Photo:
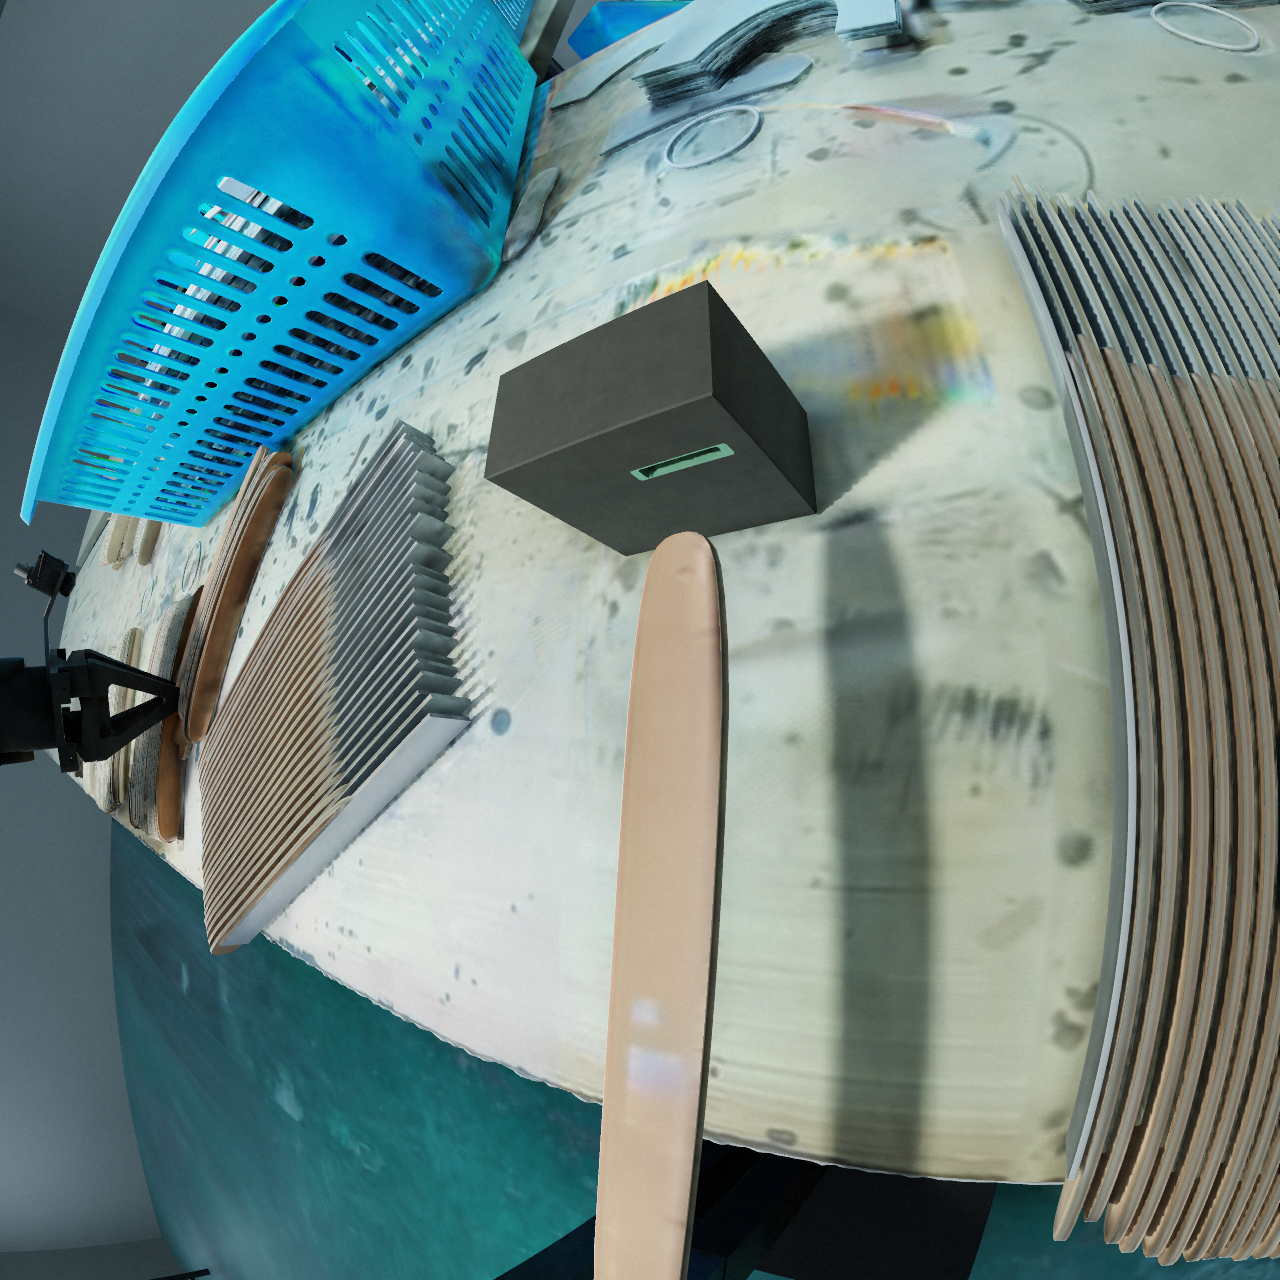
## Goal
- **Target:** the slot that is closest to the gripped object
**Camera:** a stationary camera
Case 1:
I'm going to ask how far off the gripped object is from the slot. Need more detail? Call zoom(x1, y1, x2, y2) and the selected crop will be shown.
zoom(420, 300, 1010, 890)
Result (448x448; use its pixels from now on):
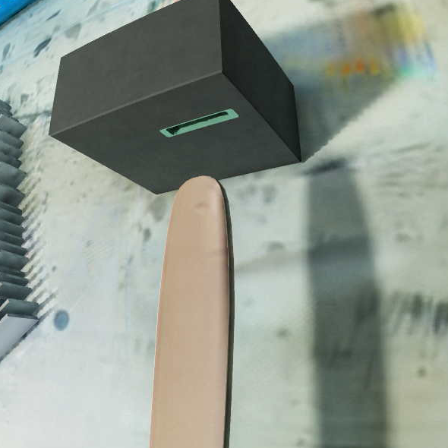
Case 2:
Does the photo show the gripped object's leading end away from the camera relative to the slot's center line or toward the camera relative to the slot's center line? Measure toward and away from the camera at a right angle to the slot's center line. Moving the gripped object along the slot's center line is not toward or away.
Away
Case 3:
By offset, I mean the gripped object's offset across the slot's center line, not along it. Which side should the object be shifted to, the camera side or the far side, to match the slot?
The camera side, 2.3 mm.
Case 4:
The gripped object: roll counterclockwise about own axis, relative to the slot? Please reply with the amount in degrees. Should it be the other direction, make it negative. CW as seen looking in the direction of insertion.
-2
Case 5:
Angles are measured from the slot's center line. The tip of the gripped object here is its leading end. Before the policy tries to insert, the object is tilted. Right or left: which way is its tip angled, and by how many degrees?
Right, 2 degrees
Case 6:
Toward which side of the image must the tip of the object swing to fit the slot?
Left
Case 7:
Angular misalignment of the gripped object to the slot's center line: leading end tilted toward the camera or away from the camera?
Away
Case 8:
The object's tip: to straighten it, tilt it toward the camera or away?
Toward, by 3°.
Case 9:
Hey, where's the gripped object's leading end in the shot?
[200, 179]
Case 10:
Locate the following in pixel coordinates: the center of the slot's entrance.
[198, 123]
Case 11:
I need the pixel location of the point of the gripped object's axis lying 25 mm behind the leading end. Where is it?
[197, 263]
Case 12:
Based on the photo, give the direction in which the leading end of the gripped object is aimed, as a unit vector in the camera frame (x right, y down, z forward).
[0.06, -0.95, 0.31]
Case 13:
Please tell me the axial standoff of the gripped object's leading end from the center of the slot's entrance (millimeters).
17.0 mm
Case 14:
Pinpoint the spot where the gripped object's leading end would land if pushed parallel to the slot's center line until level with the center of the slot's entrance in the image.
[200, 127]
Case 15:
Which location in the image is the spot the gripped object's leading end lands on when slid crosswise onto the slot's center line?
[198, 175]
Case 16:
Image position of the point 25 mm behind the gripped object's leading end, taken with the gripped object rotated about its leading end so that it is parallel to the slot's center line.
[199, 264]
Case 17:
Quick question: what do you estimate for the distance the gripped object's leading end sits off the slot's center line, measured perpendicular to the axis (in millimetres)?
2.4 mm
